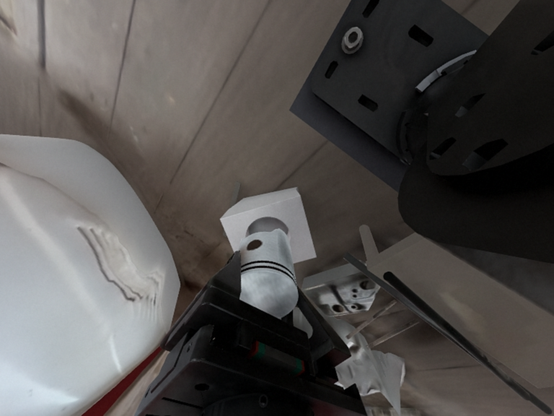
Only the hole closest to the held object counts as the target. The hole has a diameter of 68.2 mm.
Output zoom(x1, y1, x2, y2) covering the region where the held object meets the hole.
zoom(190, 220, 330, 360)
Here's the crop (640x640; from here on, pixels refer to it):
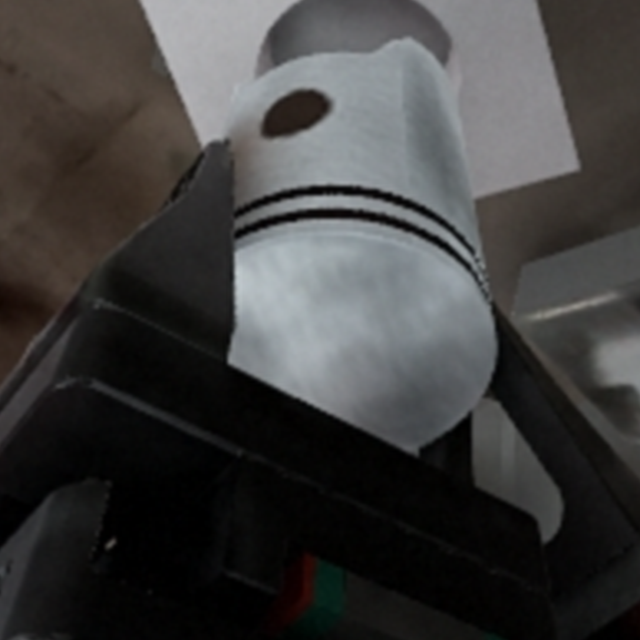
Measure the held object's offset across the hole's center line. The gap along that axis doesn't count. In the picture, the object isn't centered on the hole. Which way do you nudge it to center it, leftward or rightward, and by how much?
Rightward, 3.1 mm
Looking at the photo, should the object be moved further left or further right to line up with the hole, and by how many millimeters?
Further right, 3.1 mm
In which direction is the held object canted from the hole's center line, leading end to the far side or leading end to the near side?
near side
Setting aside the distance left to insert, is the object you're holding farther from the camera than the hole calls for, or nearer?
Nearer
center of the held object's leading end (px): [345, 119]
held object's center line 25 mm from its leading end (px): [341, 180]
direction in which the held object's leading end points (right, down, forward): [-0.03, -0.41, 0.91]
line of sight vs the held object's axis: 37°
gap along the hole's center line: 37.3 mm
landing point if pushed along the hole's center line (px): [350, 62]
